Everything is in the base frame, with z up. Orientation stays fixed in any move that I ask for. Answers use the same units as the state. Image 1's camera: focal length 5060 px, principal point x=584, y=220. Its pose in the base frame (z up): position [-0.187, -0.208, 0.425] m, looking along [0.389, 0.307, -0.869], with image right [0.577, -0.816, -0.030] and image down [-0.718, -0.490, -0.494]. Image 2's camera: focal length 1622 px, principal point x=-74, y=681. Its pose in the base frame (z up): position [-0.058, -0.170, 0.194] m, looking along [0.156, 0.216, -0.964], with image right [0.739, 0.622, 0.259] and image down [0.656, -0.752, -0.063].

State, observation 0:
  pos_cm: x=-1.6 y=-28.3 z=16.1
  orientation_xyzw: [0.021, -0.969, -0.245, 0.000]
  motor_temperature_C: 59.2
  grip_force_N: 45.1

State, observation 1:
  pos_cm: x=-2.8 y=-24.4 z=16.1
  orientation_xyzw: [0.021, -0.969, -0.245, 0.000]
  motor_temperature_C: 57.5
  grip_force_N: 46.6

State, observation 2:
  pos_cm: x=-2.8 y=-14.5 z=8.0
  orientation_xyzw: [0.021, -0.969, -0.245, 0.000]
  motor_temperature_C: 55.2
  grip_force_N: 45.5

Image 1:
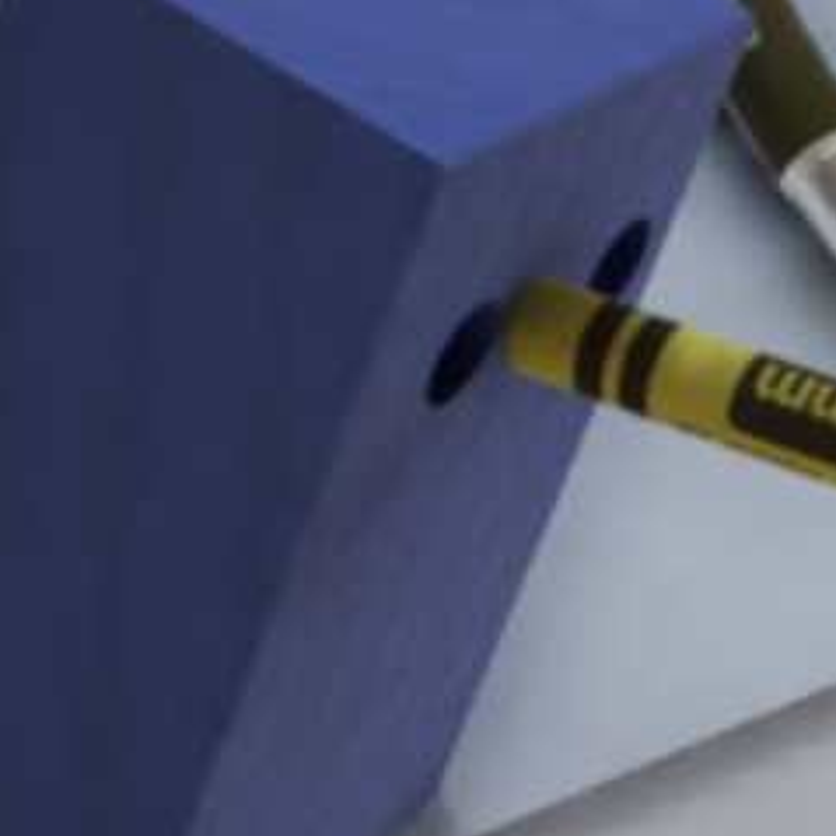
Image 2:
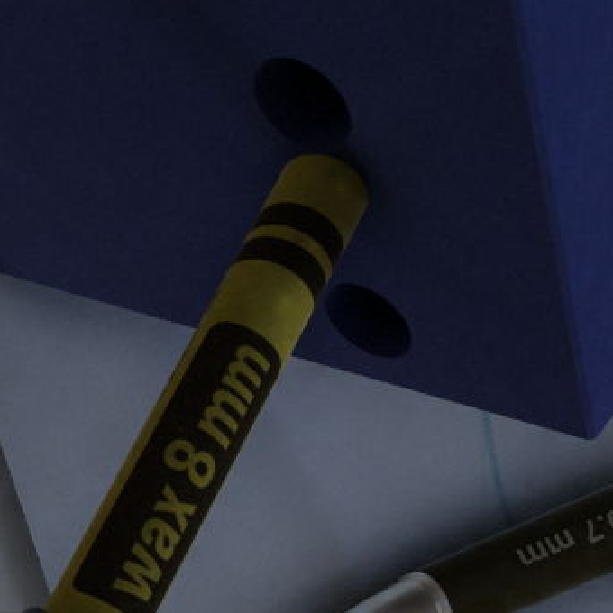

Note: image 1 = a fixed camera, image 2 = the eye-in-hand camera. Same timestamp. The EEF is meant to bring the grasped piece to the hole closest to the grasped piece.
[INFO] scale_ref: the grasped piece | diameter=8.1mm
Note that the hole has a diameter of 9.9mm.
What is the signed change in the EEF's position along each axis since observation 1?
x=0.0 y=9.9 z=-8.1
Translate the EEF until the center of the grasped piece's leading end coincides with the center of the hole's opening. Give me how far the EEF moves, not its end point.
x=-0.7 y=0.2 z=0.3
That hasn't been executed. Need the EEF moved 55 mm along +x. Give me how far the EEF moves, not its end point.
x=5.5 y=0.0 z=0.0
